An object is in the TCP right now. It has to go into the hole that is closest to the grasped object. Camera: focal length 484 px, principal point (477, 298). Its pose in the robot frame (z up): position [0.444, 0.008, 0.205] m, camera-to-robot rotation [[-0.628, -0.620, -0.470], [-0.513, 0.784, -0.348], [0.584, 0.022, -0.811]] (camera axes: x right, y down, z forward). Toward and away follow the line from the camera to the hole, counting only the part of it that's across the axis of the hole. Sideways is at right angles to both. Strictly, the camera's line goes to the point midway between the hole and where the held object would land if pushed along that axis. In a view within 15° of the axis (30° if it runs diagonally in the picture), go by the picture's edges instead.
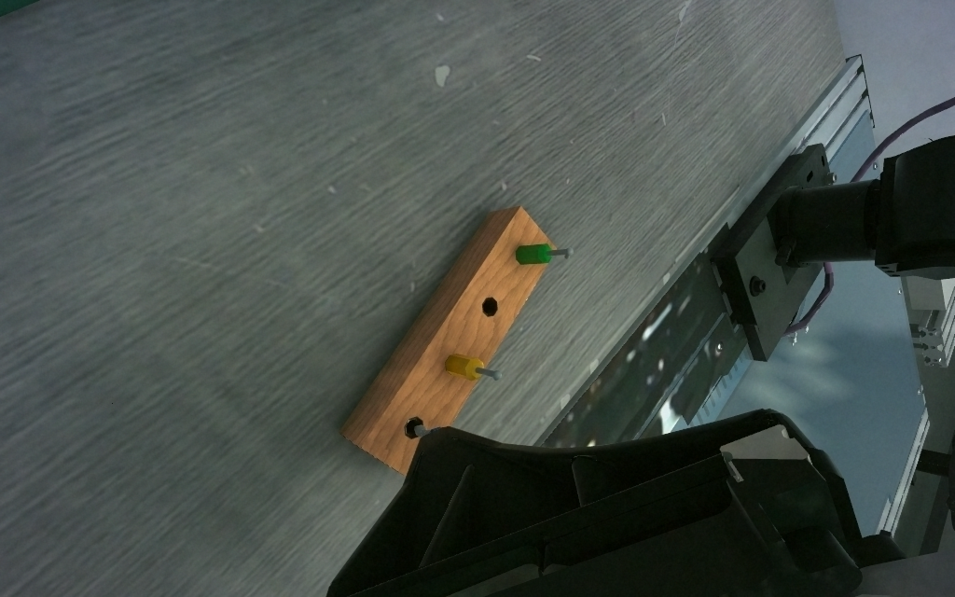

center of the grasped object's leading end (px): (415, 428)
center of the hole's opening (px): (414, 427)
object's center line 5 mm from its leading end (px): (421, 431)
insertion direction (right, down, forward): [-0.58, -0.02, 0.81]
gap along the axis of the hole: 5.4 mm
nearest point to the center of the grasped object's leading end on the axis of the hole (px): (420, 431)
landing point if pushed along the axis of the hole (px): (409, 425)
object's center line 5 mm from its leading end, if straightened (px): (421, 431)
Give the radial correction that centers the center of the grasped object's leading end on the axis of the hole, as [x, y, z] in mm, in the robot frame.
[-2.7, -0.1, 0.0]
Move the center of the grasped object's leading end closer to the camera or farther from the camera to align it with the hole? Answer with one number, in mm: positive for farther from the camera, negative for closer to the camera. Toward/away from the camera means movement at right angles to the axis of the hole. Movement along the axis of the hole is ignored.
2.7
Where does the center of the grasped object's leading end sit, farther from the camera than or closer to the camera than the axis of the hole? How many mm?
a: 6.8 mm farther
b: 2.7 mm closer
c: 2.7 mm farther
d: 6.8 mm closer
b
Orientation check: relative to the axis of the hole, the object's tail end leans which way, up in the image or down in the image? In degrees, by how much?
down, 1 degree
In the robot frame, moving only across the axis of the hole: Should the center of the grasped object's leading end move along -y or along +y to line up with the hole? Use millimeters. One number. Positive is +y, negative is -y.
-0.1
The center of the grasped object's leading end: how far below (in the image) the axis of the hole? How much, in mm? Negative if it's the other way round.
-0.2
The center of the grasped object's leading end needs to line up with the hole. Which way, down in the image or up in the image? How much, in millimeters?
down, 0.2 mm
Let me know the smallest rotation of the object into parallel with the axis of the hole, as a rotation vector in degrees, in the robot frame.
[1, -1, 0]
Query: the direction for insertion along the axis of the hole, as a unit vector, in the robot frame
[0.00, 0.00, -1.00]
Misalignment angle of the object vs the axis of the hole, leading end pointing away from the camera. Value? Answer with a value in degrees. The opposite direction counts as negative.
1
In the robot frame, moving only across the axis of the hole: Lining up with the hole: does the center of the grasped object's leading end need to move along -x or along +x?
-x
